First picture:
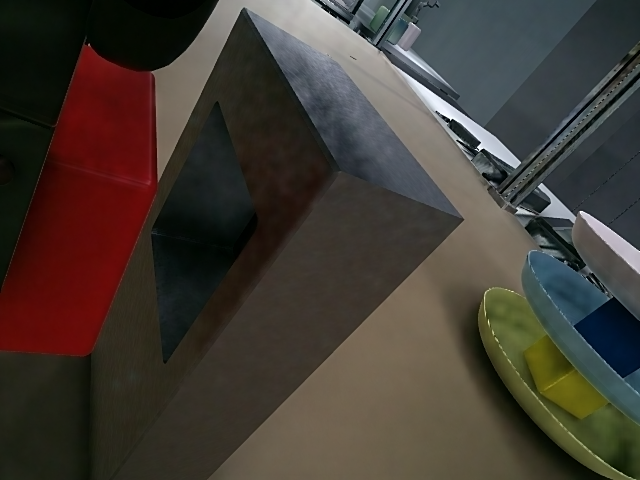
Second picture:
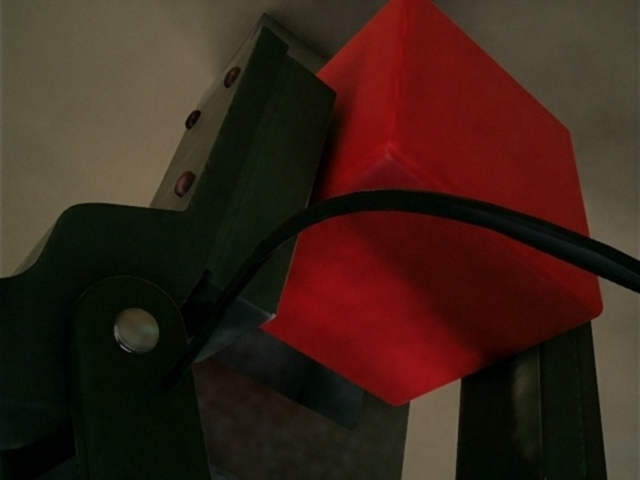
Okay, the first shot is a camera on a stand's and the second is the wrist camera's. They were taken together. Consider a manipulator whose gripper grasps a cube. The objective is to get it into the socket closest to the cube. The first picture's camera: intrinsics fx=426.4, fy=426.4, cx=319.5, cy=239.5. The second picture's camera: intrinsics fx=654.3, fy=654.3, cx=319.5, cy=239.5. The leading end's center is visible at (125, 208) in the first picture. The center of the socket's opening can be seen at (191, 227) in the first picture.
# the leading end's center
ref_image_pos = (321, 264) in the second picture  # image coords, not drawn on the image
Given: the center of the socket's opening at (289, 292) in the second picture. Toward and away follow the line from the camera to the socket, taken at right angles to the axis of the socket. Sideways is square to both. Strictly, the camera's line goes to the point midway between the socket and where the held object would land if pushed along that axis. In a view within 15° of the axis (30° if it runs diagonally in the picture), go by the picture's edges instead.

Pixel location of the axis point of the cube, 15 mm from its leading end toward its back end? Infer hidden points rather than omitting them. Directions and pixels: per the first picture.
(51, 191)

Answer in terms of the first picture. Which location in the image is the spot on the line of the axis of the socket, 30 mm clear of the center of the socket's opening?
(62, 198)

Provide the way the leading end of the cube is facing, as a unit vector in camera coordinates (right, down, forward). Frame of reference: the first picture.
[0.82, 0.21, 0.53]

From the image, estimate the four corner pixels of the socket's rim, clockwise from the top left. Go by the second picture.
(230, 166), (385, 264), (356, 433), (158, 329)

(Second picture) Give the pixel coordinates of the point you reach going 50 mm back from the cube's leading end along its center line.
(502, 134)

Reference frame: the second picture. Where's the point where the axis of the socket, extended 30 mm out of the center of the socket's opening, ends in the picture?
(364, 232)

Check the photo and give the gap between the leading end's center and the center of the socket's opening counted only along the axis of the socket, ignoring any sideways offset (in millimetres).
17.5 mm

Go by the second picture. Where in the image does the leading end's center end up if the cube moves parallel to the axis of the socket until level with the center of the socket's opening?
(280, 297)

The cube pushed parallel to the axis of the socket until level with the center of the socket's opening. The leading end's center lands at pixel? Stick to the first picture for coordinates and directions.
(196, 224)

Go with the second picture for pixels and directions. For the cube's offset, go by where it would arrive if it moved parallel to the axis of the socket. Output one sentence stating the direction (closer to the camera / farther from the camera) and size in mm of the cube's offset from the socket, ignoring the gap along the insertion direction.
The cube is 3.5 mm closer to the camera.

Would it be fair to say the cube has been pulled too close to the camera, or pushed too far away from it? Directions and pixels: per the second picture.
pulled

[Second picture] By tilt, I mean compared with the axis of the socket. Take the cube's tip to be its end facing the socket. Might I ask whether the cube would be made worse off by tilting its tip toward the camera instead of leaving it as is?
Yes

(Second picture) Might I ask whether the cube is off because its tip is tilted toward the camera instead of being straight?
Yes

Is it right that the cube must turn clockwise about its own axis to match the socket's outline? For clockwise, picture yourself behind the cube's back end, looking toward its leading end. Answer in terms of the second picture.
yes

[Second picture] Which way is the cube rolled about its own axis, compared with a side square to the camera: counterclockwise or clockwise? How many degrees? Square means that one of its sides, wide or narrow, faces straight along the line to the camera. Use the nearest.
counterclockwise, 31 degrees

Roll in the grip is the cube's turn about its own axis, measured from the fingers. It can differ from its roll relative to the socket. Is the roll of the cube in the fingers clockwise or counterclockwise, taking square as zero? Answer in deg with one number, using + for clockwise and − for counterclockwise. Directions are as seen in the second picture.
0

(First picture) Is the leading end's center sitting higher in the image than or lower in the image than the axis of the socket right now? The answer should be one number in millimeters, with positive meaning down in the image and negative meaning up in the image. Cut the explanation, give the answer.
-1.0

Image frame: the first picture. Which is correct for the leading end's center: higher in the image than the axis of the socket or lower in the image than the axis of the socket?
higher

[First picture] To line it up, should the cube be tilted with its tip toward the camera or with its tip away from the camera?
Tilt it 5° with its tip away from the camera.

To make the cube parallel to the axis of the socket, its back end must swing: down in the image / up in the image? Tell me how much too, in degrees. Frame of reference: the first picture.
0 degrees

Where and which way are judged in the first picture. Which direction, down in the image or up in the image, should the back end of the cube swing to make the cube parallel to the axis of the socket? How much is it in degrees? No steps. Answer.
0 degrees
